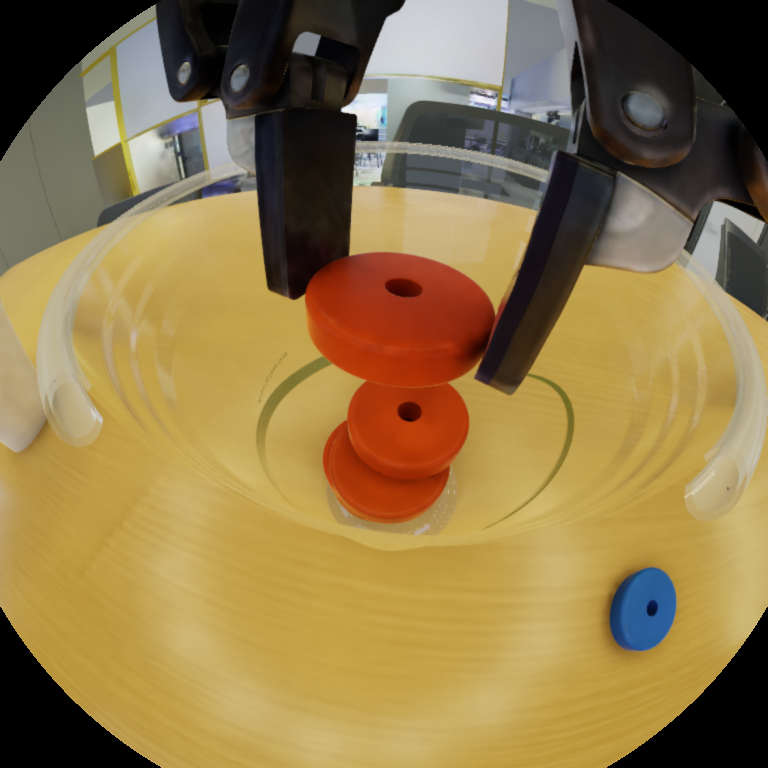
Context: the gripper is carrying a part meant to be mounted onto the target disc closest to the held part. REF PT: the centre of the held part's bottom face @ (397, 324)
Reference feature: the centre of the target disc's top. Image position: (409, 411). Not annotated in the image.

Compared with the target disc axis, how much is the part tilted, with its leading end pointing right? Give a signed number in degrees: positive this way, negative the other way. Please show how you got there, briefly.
Leading end at (397, 324)
10 mm back along its center line: (404, 283)
If it were straight, that would be at (400, 284)
The difference has a component of 3.8 px right
At about 5.2 px/mm, that's 3.8 / 5.2 = 0.7 mm
Its back end leans asin(0.7 / 10) = 4° that way, so its leading end points left
Final answer: -4
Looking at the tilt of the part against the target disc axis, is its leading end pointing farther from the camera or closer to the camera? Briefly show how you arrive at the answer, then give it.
If it were straight, the part would be seen about 52° from end-on
It's seen about 54° from end-on
Its back end leans 54 - 52 = 2° farther from the camera, so its leading end points closer to the camera
Final answer: closer
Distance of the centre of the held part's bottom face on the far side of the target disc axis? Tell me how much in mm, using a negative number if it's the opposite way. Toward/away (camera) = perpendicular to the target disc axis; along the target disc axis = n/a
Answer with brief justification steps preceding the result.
Leading end at (397, 324), target disc at (409, 411)
Gap along the axis ≈ 34.7 mm
Pushed straight on, it lands at (391, 418)
Its miss has a component of 9.1 px closer to the camera
Scale that way ≈ 2.72 px/mm
Offset = 9.1 / 2.72 = 3.3 mm
Final answer: -3.3
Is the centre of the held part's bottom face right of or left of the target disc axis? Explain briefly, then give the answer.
Leading end at (397, 324), target disc at (409, 411)
Gap along the axis ≈ 34.7 mm
Pushed straight on, it lands at (391, 418)
Its miss has a component of 17.7 px left
Scale that way ≈ 3.34 px/mm
Offset = 17.7 / 3.34 = 5.3 mm
Final answer: left
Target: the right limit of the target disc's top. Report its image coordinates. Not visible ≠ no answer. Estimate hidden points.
(470, 417)
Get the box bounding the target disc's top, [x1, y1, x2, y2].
[348, 366, 469, 467]
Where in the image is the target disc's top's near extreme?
(404, 467)
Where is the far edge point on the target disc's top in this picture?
(413, 366)
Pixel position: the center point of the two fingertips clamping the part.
(398, 313)
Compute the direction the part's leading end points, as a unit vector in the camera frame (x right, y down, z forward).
[-0.10, 0.67, 0.73]
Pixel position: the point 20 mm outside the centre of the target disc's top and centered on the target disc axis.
(416, 364)
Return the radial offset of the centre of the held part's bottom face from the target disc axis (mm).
6.3 mm
